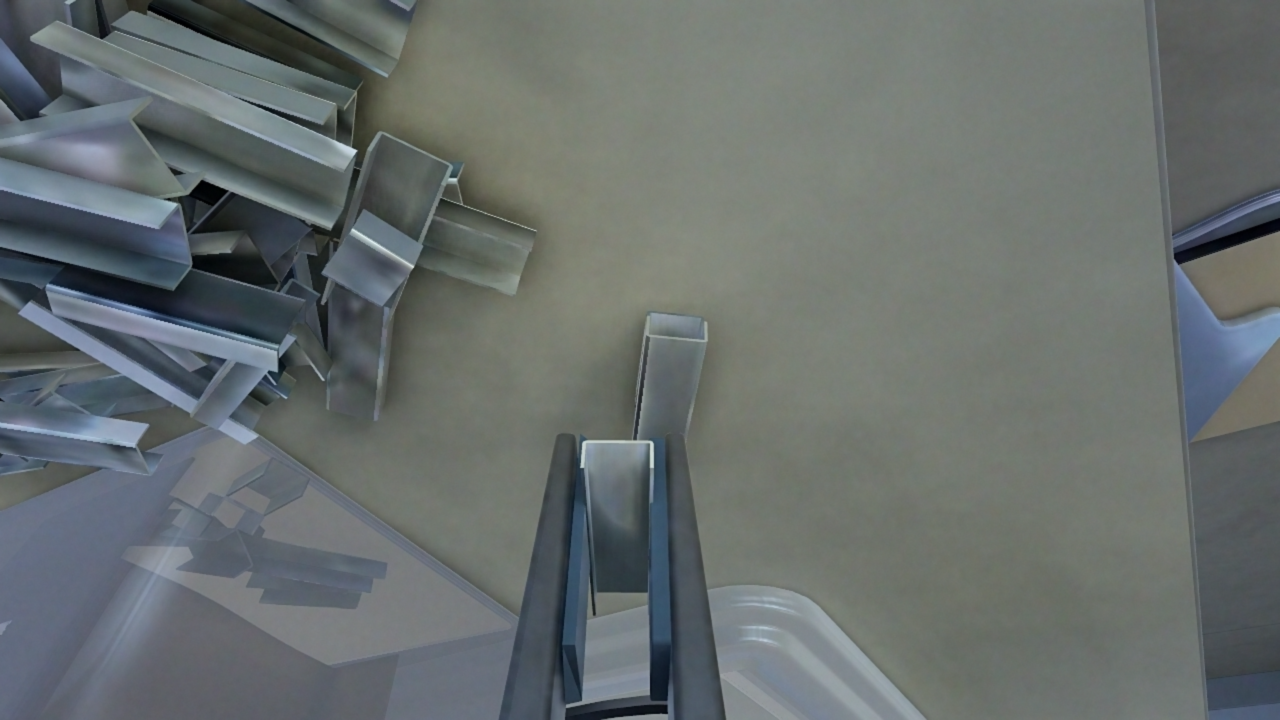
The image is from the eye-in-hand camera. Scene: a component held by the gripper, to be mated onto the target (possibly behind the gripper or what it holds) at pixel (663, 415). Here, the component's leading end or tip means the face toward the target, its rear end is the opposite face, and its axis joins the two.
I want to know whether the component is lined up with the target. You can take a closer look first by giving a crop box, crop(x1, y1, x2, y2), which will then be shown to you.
crop(420, 220, 820, 620)
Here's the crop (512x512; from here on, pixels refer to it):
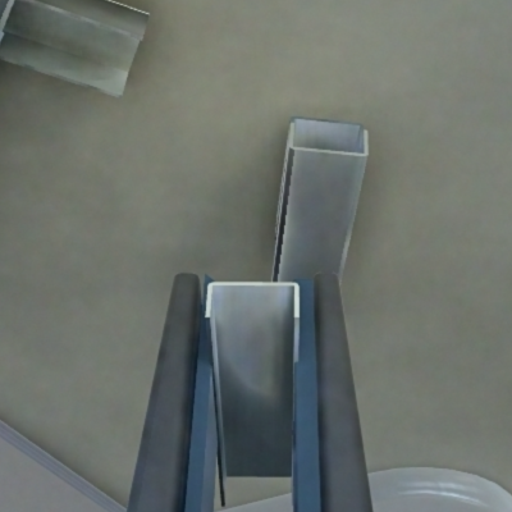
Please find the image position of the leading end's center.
[256, 389]
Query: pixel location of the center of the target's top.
[311, 250]
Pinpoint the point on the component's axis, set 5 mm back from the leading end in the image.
[255, 416]
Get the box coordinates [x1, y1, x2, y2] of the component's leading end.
[208, 282, 298, 473]
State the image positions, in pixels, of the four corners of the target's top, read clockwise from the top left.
[287, 147], [369, 156], [331, 333], [265, 327]
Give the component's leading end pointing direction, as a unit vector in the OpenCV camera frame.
[0.00, -0.67, 0.74]
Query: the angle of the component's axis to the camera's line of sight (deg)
55°
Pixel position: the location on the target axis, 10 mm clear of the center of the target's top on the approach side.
[310, 296]
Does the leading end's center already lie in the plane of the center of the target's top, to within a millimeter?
no
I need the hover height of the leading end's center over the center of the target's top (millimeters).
27.7 mm
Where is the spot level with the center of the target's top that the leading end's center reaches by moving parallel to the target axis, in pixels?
[268, 253]
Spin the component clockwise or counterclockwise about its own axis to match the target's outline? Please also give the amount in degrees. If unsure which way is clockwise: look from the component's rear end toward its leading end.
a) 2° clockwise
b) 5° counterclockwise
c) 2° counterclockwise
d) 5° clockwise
d
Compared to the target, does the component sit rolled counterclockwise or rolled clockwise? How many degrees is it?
counterclockwise, 5°
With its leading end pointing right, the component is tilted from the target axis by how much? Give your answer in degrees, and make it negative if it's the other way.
-3
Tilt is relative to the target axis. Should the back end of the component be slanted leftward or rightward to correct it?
It should be slanted leftward.
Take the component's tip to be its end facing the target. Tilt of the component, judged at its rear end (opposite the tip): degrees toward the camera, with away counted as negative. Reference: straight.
4°
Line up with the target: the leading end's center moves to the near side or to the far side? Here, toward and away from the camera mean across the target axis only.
near side
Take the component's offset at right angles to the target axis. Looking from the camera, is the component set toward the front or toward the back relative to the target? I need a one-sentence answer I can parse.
It is set toward the back.
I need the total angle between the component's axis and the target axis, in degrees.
5°
